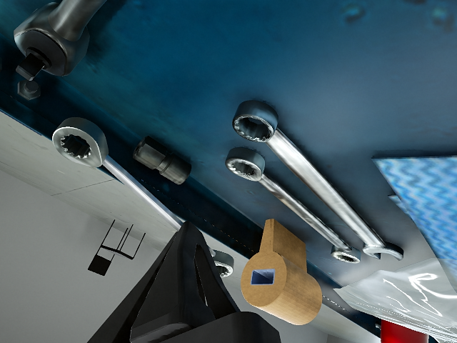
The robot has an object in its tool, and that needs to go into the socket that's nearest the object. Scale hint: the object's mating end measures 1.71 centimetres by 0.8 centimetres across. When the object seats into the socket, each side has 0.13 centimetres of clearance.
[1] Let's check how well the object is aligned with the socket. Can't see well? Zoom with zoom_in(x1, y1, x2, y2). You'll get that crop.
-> zoom_in(170, 213, 300, 343)
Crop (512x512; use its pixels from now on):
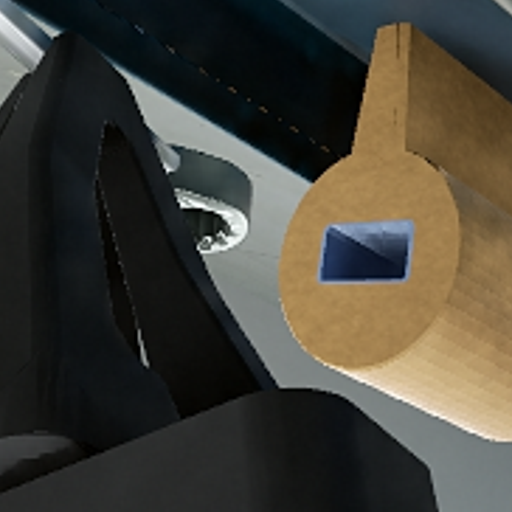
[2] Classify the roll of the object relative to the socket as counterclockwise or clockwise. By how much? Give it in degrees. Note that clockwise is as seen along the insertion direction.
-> Counterclockwise, 14°
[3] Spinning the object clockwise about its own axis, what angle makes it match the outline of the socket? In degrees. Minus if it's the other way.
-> +14
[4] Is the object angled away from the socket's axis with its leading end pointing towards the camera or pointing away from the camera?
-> Away
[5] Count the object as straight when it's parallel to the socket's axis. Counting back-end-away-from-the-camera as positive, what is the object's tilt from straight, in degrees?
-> -2 degrees
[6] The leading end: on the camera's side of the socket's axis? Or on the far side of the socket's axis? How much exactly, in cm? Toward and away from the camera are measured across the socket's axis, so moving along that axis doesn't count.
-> Camera's side, 1.06 cm
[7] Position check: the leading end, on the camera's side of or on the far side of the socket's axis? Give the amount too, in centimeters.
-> Camera's side, 1.06 cm
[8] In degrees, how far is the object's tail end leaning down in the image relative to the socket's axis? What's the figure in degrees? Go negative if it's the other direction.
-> -9
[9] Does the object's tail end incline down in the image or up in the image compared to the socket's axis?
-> Up
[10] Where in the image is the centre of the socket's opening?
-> [364, 252]
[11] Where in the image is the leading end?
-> [226, 229]
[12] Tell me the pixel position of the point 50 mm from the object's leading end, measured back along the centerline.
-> [31, 59]
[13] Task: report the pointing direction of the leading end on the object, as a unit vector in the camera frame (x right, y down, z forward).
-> [0.54, 0.65, 0.54]
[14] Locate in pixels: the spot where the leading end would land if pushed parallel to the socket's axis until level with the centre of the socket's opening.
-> [386, 314]
